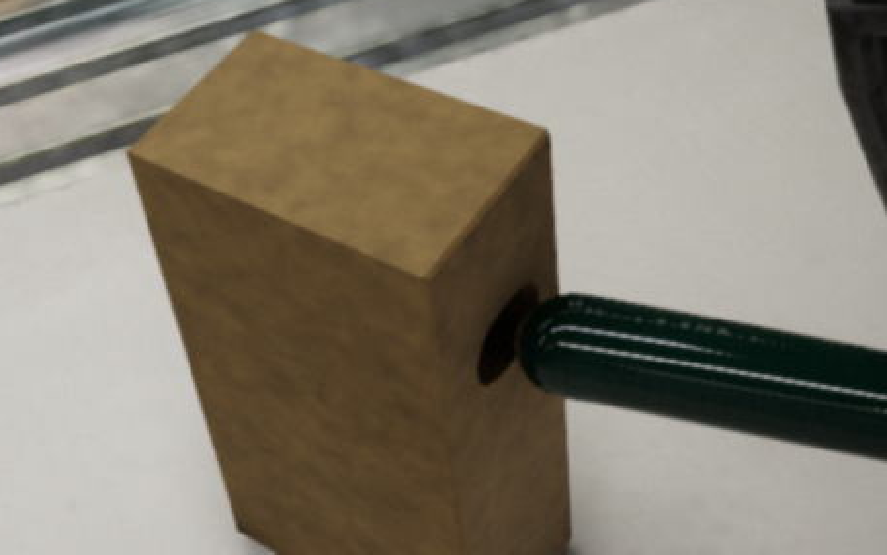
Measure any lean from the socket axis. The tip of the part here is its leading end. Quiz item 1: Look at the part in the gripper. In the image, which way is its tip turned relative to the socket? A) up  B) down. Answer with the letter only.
B
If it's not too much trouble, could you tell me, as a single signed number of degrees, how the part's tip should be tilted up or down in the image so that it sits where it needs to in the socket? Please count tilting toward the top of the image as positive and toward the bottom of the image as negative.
+12°
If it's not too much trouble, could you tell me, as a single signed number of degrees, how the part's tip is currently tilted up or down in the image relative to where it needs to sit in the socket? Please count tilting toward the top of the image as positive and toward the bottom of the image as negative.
-12°
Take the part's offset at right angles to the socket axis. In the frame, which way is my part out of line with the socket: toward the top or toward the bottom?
top
